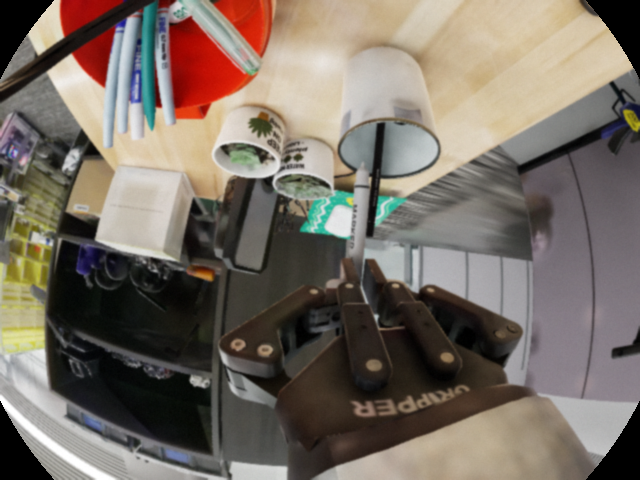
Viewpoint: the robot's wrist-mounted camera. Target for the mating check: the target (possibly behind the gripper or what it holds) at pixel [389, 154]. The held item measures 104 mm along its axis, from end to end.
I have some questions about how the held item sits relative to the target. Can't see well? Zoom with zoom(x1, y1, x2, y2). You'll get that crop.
zoom(240, 40, 480, 280)
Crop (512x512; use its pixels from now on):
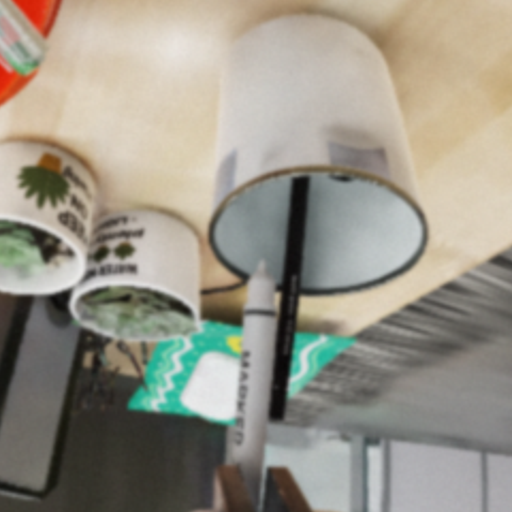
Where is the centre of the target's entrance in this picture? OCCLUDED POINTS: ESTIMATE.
(319, 244)
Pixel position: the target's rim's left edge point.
(214, 245)
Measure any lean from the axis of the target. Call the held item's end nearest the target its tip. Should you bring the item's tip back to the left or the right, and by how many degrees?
The left, 3°
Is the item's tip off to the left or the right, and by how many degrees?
The right, 3°
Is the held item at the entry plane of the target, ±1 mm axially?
no
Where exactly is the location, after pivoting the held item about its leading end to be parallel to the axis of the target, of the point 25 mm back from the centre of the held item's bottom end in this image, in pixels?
(261, 329)
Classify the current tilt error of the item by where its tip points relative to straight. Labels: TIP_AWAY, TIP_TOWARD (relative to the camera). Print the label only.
TIP_TOWARD
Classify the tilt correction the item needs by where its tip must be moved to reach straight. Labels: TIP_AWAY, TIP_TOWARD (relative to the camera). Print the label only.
TIP_AWAY
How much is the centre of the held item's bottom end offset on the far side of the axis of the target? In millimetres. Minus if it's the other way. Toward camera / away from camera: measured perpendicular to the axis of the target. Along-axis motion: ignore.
-5.1
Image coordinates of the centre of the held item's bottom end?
(262, 259)
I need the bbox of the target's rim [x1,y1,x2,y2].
[215, 175, 421, 295]
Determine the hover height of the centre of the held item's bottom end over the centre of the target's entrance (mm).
9.2
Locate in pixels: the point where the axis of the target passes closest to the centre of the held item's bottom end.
(320, 268)
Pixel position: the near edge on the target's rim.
(322, 174)
